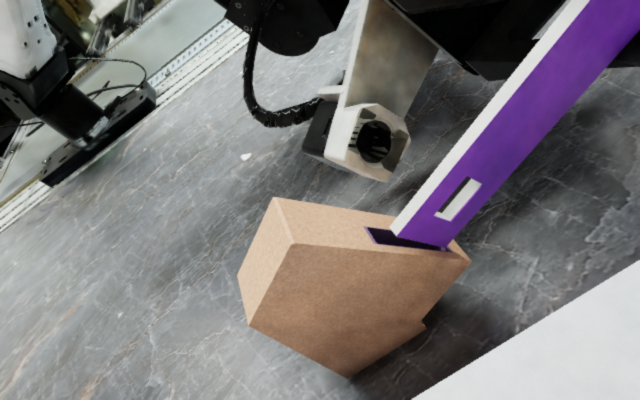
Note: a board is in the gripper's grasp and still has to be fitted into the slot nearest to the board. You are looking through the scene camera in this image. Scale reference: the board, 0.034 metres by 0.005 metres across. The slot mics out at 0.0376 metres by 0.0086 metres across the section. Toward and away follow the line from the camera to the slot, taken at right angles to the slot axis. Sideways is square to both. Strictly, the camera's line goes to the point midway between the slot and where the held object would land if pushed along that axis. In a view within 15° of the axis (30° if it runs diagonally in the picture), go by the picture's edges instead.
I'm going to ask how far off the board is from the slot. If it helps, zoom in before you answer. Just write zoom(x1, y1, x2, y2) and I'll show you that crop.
zoom(250, 0, 640, 390)
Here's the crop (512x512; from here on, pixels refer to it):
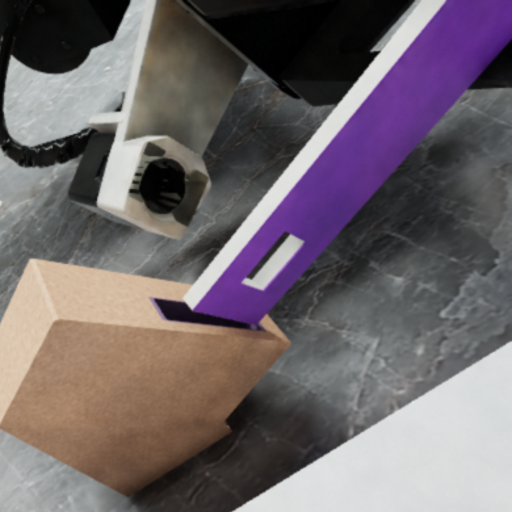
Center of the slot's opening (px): [210, 315]
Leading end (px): [221, 313]
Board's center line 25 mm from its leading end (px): [281, 243]
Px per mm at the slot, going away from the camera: 1.5
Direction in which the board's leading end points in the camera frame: [-0.54, 0.77, 0.33]
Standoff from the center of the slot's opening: 3.5 mm
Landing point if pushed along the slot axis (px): [215, 322]
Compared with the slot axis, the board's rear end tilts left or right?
Right
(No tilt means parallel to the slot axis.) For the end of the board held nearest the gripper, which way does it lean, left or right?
right
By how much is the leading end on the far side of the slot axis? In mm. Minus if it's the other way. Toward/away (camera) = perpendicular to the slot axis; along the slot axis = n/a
-2.2
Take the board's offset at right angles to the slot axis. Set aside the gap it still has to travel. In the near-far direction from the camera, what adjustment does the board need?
Move it farther from the camera.
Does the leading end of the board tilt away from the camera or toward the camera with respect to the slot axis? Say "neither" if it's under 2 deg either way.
Toward
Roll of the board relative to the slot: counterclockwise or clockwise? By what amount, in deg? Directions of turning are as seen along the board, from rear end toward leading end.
Counterclockwise, 9 deg
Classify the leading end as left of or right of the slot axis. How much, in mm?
Right, 2.2 mm
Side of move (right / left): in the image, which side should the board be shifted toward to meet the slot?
Left
